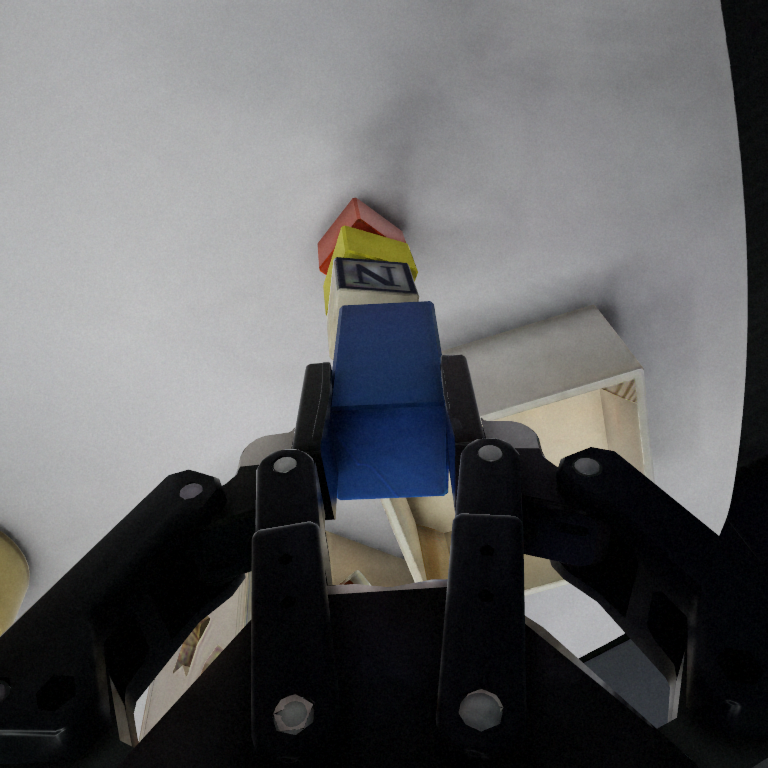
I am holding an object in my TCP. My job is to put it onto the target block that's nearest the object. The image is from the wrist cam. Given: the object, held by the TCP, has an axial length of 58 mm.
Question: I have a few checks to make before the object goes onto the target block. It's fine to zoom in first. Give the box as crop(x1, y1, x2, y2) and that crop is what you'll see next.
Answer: crop(200, 150, 590, 540)
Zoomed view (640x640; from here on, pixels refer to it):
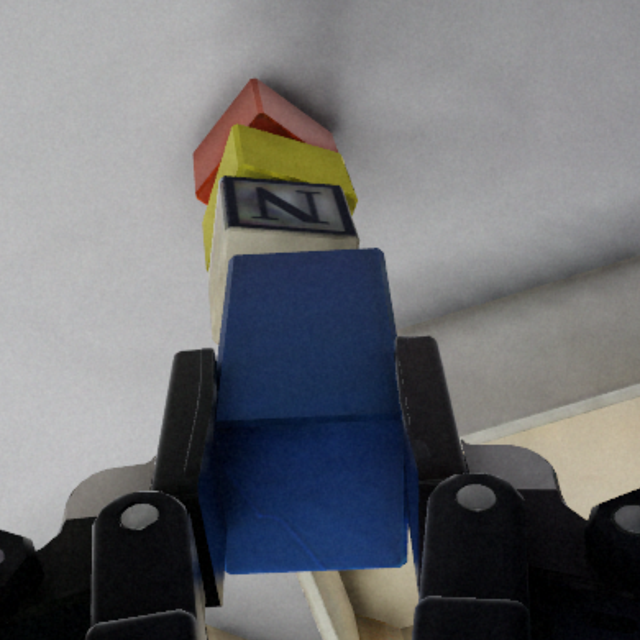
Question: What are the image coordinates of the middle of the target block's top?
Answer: (285, 292)
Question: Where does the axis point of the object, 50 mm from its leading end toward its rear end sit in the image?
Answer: (311, 469)
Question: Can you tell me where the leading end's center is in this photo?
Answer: (308, 318)
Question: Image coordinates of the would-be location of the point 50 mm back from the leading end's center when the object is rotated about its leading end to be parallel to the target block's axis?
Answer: (344, 477)
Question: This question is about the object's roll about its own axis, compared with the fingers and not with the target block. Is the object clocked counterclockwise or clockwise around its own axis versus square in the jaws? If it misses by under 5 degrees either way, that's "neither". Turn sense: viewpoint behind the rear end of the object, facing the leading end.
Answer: neither
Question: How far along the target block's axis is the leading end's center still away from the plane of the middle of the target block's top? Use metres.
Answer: 0.0308 m
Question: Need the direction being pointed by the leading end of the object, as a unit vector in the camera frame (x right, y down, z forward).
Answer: [0.00, -0.52, 0.85]
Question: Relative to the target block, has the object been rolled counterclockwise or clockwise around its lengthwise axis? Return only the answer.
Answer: counterclockwise
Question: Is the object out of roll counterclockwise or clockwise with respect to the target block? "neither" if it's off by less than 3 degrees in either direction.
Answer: counterclockwise
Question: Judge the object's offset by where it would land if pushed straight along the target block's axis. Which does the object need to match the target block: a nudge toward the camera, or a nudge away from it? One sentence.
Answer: It needs a nudge away from the camera.
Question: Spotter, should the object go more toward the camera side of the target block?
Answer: No
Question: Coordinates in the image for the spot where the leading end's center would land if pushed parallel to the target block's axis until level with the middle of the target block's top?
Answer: (292, 246)
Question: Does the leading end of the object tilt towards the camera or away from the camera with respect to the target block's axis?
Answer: away
